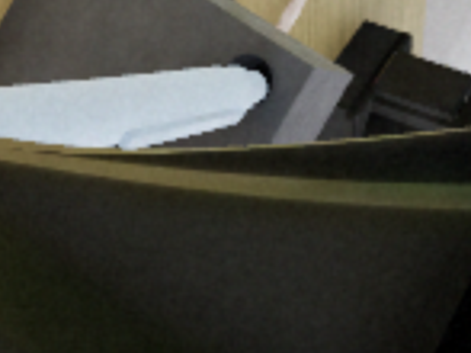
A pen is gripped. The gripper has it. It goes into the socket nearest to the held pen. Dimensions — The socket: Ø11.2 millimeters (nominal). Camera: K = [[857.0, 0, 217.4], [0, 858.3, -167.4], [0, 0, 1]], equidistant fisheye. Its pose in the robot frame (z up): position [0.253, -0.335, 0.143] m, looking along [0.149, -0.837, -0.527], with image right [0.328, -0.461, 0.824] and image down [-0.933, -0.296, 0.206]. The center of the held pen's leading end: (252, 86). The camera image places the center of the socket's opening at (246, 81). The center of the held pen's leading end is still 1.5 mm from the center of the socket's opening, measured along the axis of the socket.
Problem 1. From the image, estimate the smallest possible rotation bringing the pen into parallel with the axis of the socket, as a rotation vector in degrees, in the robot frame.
[-3, 0, -7]
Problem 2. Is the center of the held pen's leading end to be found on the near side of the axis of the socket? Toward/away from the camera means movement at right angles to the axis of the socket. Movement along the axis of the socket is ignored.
yes
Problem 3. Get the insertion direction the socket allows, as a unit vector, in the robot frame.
[-0.02, -1.00, 0.00]
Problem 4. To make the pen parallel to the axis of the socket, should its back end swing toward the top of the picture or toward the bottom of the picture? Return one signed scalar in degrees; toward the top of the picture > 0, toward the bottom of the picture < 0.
+7
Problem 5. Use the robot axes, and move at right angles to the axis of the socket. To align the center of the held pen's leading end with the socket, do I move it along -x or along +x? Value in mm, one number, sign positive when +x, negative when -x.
+0.5
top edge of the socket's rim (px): (250, 53)
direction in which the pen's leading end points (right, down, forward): [0.44, 0.19, 0.88]
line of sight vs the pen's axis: 25°
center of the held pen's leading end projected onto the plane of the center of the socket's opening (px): (255, 86)
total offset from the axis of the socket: 2.3 mm
